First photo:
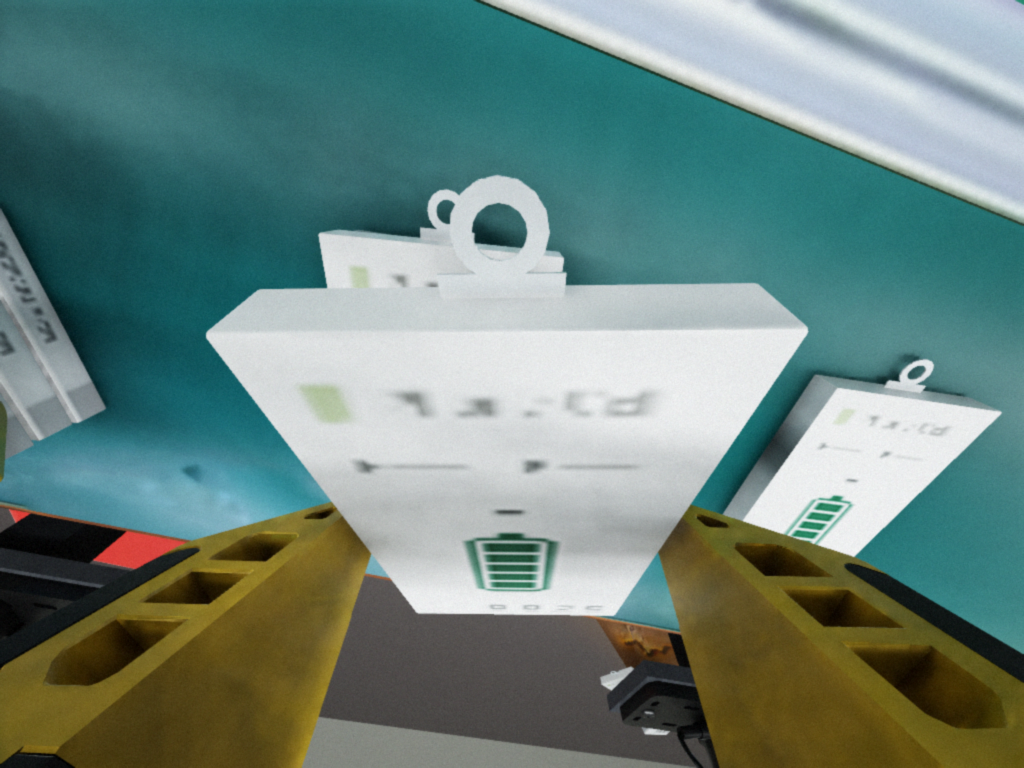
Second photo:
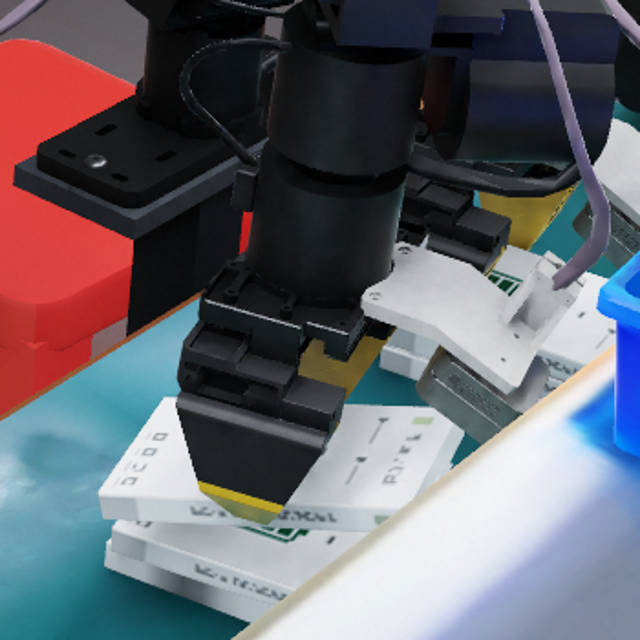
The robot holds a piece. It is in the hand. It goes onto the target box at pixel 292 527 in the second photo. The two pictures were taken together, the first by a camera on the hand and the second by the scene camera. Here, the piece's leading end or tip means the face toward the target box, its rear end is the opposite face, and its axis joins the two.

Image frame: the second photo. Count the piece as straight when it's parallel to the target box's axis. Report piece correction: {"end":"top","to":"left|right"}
{"end":"top","to":"right"}
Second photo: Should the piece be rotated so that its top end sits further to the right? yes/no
yes
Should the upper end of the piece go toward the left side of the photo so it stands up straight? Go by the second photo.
No
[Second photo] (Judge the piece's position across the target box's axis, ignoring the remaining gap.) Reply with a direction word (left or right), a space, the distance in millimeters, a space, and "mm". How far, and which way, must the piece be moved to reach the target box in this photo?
right 5.1 mm
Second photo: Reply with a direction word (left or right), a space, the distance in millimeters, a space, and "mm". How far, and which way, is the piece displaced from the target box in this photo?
left 5.1 mm
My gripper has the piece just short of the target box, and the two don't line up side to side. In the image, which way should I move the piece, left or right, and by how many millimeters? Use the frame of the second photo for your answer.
Right, 5.1 mm
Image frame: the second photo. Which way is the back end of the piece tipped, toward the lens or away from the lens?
Away from the lens
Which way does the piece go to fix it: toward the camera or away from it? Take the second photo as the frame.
Away from the camera, 28.6 mm.
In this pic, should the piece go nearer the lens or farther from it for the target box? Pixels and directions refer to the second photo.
Farther
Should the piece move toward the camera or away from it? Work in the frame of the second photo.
away
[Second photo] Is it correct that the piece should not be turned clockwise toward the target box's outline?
No
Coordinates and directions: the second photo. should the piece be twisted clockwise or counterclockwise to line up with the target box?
clockwise
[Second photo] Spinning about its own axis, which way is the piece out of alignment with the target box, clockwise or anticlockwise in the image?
It's out anticlockwise.
